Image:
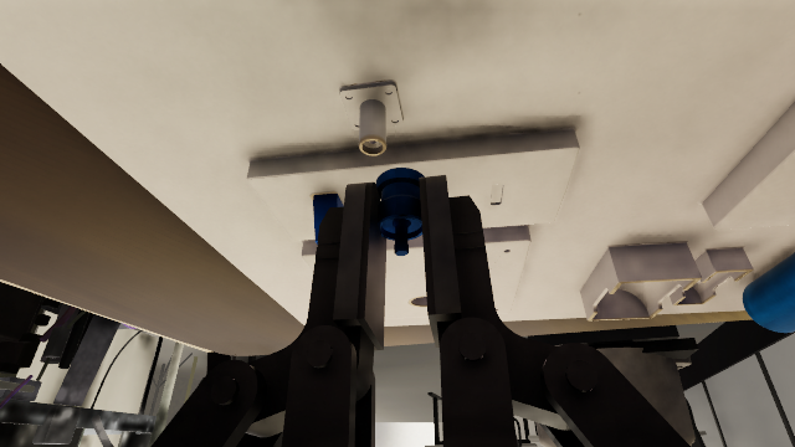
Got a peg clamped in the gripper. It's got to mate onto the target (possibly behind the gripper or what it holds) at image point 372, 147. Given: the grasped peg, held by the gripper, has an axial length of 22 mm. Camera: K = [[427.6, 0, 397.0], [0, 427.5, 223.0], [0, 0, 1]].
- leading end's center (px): (401, 181)
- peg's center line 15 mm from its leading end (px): (402, 229)
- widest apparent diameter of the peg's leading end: 51 px
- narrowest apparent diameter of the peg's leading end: 29 px
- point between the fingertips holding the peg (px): (401, 221)
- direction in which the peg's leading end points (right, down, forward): [0.00, -0.87, 0.50]
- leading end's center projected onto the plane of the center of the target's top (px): (401, 143)
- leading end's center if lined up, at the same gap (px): (371, 185)

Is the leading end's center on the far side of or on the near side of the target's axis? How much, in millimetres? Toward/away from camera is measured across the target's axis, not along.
2.0 mm to the near side

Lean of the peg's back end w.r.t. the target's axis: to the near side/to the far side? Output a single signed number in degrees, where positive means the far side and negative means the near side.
-1
